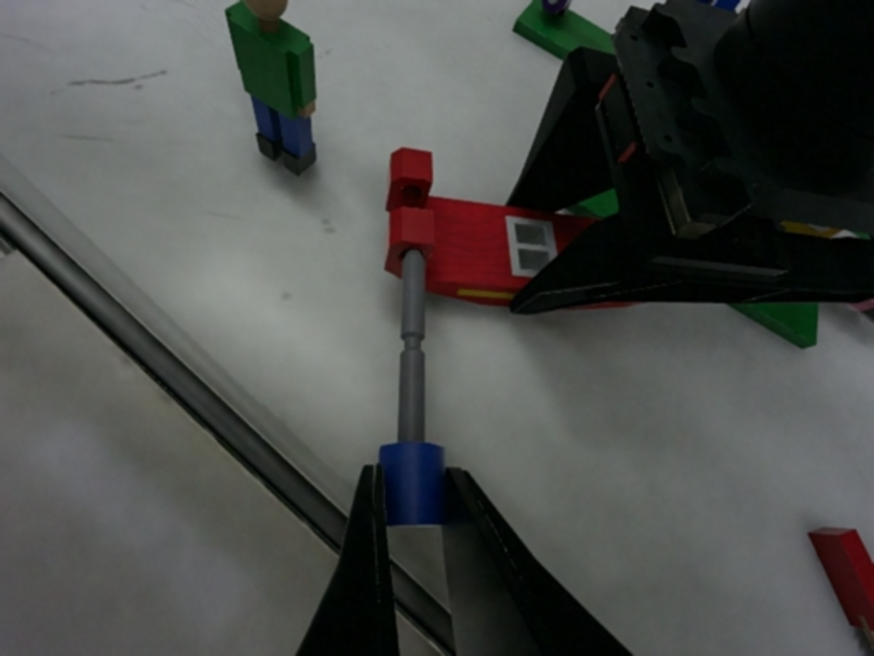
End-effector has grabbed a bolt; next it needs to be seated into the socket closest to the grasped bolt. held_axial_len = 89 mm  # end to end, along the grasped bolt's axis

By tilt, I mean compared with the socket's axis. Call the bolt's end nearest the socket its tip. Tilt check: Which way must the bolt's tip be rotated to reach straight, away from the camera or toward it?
The tip must be rotated 7° toward the camera.
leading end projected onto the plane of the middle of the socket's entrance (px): (413, 188)
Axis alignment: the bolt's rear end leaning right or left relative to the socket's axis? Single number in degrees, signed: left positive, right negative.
+1
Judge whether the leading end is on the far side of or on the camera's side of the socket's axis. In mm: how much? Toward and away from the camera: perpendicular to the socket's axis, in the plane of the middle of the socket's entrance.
camera's side, 3.5 mm
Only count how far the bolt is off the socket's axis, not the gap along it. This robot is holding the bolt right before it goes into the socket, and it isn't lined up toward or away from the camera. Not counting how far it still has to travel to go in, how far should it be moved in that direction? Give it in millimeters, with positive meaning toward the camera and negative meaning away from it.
-3.5 mm
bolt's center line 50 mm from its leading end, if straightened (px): (415, 388)
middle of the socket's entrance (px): (411, 194)
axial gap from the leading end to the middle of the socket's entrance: 29.7 mm
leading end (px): (413, 253)
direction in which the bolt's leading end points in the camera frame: [-0.02, -0.88, 0.47]
